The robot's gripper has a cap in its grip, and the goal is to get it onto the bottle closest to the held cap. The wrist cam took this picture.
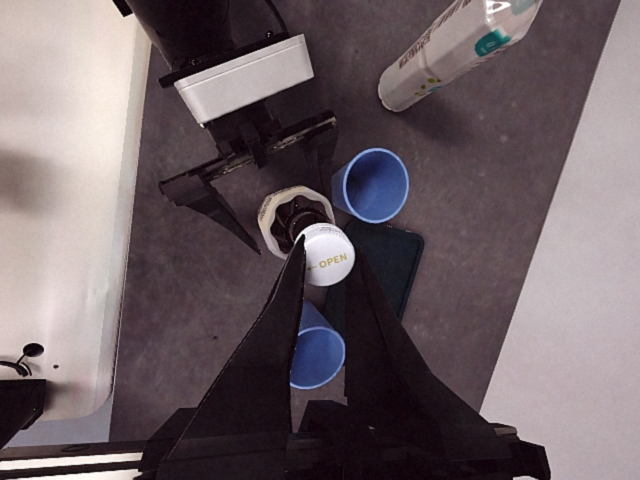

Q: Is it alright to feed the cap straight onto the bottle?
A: No. Swing the cap's back end 5° right and 14° up in the image, pivoting on its leading end. Shift the cap 6 mm up in the image. Then slide it straight on.
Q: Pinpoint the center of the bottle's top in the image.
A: (312, 233)
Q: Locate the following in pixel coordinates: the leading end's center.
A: (320, 248)
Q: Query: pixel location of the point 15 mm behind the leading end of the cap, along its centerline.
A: (326, 262)
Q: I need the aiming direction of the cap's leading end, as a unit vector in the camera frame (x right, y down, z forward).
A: [-0.18, -0.41, 0.89]
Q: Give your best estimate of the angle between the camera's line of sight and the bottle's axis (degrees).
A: 16°
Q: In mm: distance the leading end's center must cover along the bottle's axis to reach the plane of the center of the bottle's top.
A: 18 mm
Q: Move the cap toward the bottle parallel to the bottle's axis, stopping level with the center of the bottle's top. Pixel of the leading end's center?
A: (313, 242)
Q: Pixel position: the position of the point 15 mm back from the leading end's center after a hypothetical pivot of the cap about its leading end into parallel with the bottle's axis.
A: (329, 254)
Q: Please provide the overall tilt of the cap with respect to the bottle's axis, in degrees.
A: 15°
